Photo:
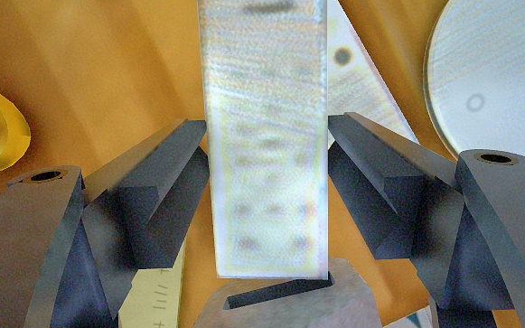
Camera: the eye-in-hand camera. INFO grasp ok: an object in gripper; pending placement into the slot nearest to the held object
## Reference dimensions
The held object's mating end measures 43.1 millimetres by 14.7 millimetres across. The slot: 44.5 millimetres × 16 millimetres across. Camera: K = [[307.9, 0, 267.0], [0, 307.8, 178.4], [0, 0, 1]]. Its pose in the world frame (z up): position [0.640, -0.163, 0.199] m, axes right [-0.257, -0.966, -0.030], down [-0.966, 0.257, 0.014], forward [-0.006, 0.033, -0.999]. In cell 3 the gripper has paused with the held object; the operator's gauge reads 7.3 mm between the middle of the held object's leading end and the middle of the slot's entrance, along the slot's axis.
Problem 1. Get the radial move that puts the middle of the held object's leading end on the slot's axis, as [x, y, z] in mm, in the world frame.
[0.0, -0.5, 0.0]

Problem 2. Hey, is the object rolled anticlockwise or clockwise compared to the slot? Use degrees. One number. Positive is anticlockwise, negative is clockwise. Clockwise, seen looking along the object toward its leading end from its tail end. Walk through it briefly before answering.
Across its leading end, its midline runs from (219, 273) to (326, 274)
Matched to the slot, that would run from (218, 275) to (326, 272)
So it's rolled about 4° clockwise
Answer: -4

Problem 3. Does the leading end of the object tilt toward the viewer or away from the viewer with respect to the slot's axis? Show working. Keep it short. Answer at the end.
If it were straight, the object would be seen about 73° from end-on
It's seen about 65° from end-on
Its tail end leans 73 - 65 = 8° toward the viewer, so its leading end points away from the viewer
Answer: Away

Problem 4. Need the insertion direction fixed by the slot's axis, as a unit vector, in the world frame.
[-1.00, 0.00, 0.00]

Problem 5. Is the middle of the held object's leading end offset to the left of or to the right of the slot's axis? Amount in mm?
0.5 mm left

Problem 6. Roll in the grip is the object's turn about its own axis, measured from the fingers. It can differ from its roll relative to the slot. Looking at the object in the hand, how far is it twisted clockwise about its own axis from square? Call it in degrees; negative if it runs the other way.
6
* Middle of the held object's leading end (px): (272, 273)
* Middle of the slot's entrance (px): (278, 291)
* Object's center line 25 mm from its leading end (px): (269, 212)
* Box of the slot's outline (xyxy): [222, 272, 334, 309]
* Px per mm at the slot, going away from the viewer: 0.9
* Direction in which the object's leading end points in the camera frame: [0.04, 0.99, 0.13]
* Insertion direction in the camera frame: [0.26, 0.97, 0.01]
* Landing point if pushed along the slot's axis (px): (276, 291)
